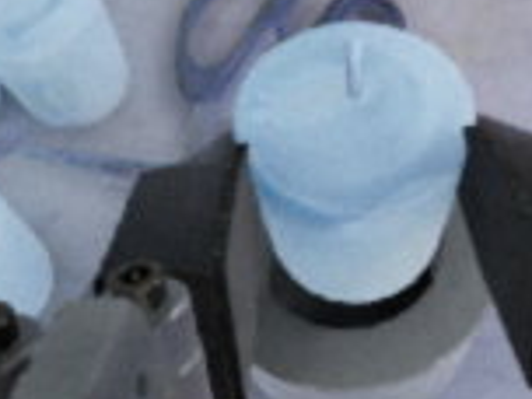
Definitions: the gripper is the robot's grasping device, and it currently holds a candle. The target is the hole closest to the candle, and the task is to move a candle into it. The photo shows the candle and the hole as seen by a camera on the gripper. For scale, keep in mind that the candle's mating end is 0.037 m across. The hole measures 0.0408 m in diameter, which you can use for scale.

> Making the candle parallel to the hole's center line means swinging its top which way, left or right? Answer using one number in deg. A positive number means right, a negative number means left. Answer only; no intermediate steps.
-0.9
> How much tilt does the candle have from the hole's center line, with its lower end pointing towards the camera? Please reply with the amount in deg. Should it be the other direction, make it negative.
+5.3
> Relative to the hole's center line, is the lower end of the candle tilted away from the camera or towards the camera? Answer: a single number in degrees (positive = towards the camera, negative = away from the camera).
+5.3
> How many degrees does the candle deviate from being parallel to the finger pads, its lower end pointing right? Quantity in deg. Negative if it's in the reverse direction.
+0.2
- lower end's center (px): (355, 229)
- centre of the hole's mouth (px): (346, 232)
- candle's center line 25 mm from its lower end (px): (354, 163)
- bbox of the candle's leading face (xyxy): [274, 160, 436, 305]
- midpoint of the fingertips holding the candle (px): (349, 129)
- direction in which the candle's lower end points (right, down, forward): [0.02, 0.50, 0.87]
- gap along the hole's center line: 3.6 mm
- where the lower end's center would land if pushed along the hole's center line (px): (355, 235)
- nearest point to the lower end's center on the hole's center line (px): (346, 226)
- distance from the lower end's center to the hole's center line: 1.9 mm
